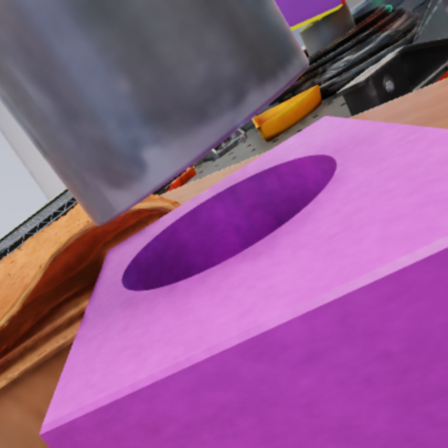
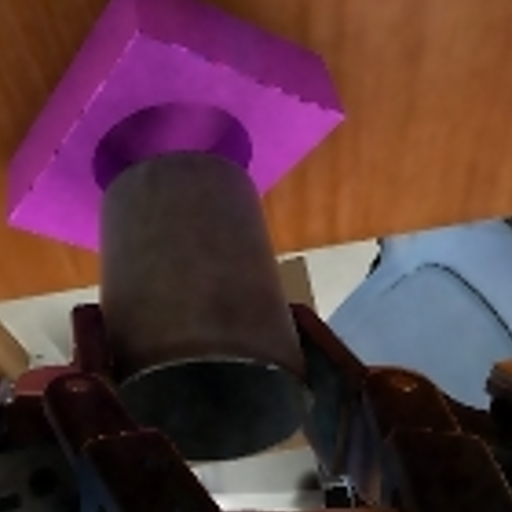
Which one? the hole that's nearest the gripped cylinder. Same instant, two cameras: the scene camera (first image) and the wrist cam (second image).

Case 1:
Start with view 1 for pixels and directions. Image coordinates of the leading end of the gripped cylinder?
[191, 153]
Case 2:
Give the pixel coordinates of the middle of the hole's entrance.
[215, 222]
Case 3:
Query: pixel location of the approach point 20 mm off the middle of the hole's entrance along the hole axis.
[163, 132]
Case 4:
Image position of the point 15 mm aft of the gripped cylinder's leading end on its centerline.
[143, 81]
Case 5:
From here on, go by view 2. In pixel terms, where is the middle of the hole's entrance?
[171, 162]
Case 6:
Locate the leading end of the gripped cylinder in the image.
[178, 210]
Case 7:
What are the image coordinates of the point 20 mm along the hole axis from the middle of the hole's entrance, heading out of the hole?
[179, 216]
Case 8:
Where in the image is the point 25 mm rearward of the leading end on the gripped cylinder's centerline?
[187, 281]
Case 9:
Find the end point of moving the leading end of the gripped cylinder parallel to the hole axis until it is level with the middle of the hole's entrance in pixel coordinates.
[172, 172]
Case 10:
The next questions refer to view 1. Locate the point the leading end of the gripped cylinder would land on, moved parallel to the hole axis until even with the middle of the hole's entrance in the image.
[229, 219]
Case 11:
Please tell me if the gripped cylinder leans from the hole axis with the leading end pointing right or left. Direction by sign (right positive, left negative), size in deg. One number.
4
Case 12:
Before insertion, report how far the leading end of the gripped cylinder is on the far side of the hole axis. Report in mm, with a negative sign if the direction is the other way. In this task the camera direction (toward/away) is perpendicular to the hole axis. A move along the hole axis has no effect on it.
-3
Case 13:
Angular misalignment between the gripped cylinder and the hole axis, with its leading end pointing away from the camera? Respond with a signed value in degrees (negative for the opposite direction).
-4
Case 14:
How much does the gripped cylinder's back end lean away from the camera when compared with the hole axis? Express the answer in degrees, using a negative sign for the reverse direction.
4
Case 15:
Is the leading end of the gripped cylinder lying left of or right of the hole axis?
Right
